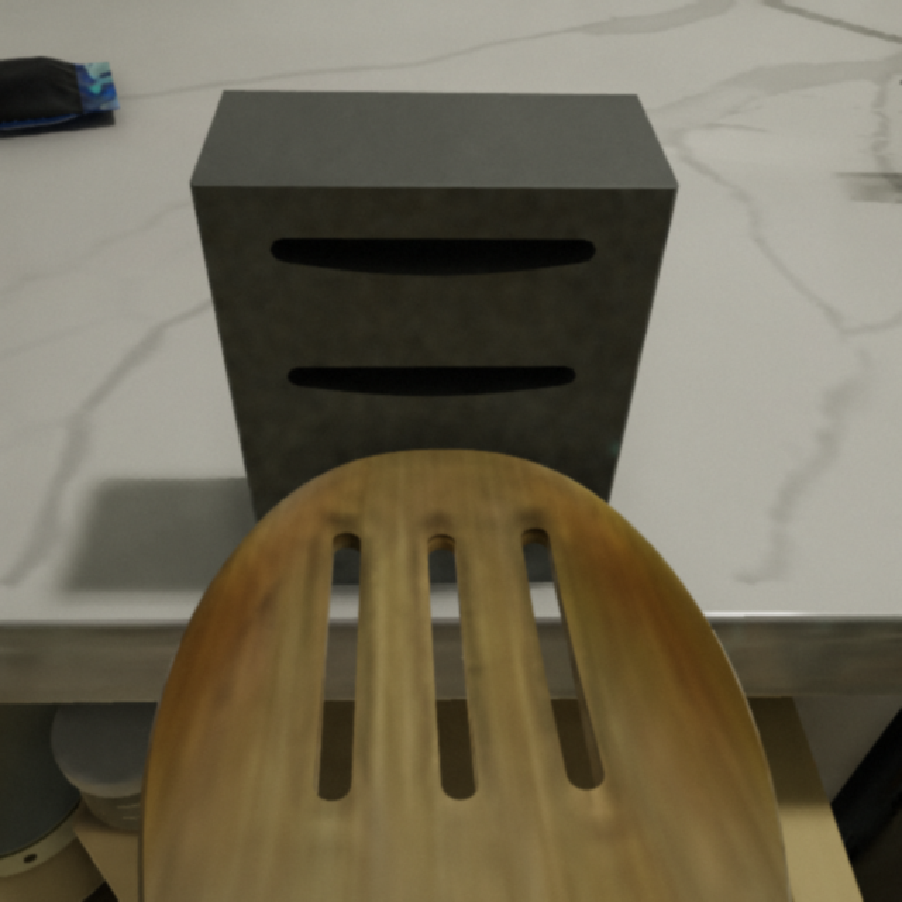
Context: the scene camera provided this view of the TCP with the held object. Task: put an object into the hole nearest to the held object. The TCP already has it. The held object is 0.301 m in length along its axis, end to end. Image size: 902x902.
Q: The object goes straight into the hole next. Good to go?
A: No. Swing the object's rear end 10° farther from the camera, pivoting on its leading end. Then slide it straight in.
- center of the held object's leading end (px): [436, 452]
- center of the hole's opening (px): [432, 381]
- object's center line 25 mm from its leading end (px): [444, 563]
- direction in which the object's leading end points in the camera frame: [-0.06, -0.56, 0.83]
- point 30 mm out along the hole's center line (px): [437, 520]
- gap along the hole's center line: 16 mm
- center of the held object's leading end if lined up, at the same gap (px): [434, 451]
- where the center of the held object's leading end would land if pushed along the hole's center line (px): [434, 383]
